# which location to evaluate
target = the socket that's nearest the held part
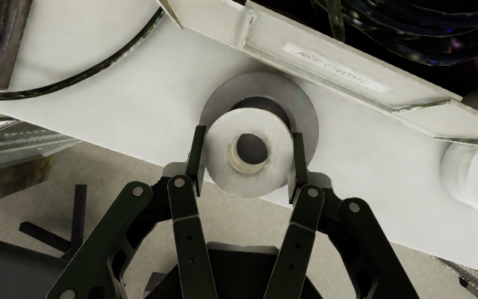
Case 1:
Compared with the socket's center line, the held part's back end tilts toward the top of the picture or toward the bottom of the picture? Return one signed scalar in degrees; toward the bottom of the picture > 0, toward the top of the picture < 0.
0
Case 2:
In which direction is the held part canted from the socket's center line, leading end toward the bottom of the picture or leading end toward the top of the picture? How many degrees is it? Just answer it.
0°
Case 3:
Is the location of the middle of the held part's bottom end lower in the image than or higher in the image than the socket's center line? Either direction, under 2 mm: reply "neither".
Lower
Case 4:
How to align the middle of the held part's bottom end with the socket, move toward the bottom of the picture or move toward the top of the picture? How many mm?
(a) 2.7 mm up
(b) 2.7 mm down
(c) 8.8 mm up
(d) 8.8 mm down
c
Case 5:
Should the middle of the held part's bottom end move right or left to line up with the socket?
Right
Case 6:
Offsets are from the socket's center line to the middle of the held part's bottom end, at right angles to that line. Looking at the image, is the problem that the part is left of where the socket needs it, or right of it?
It's left of it.
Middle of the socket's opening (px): (259, 133)
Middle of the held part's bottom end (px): (253, 147)
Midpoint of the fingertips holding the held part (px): (248, 135)
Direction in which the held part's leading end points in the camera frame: [0.16, -0.12, 0.98]
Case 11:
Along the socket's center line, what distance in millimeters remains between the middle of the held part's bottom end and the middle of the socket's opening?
Unclear when looking along the axis: about 0 to 19 mm. A look from the side would help.
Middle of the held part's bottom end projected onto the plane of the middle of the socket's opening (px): (252, 146)
